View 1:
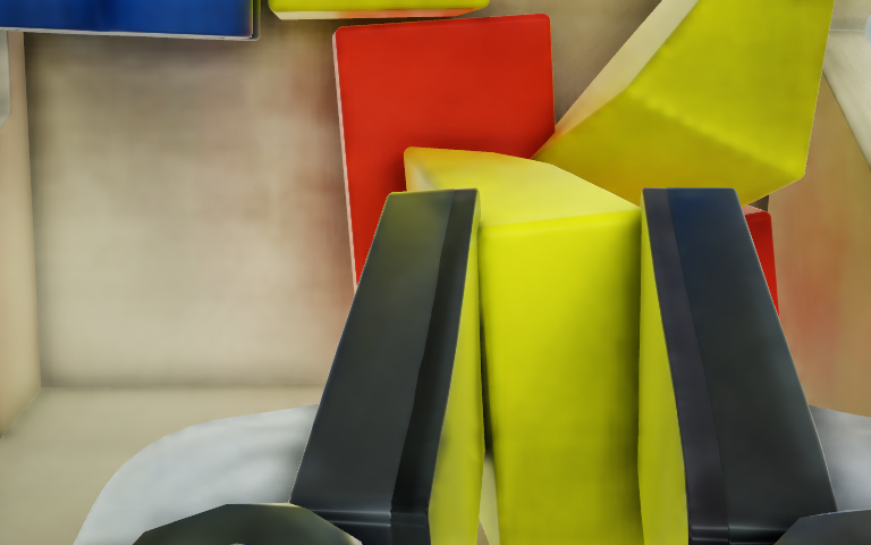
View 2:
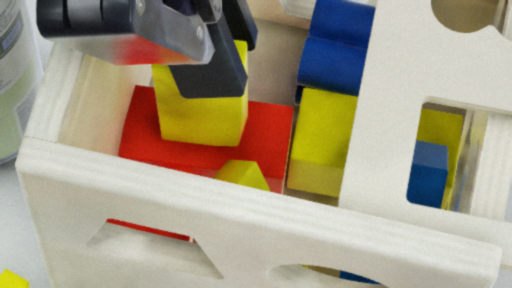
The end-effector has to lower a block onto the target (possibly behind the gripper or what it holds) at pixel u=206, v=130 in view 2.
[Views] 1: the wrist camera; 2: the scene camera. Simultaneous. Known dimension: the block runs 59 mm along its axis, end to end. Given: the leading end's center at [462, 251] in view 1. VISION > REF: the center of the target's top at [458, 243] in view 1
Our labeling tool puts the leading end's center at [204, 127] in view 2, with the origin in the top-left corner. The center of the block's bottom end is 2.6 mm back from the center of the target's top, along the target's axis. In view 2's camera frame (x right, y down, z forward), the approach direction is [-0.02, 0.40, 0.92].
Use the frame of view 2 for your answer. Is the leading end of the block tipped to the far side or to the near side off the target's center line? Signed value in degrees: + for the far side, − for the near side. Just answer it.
1

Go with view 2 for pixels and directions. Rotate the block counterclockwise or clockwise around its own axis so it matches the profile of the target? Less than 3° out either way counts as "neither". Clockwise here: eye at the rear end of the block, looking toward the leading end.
neither
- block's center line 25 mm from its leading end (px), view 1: [497, 294]
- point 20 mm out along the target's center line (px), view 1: [481, 273]
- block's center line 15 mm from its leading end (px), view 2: [203, 110]
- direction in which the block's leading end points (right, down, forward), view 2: [-0.01, 0.38, 0.92]
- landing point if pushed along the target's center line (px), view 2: [204, 130]
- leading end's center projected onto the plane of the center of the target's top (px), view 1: [460, 247]

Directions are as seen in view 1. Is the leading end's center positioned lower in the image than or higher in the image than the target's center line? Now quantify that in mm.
1 mm lower

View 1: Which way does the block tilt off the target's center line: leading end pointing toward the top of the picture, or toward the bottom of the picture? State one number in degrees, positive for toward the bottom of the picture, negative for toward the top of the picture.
-1

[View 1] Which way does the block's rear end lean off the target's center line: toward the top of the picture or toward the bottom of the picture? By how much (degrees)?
1° down
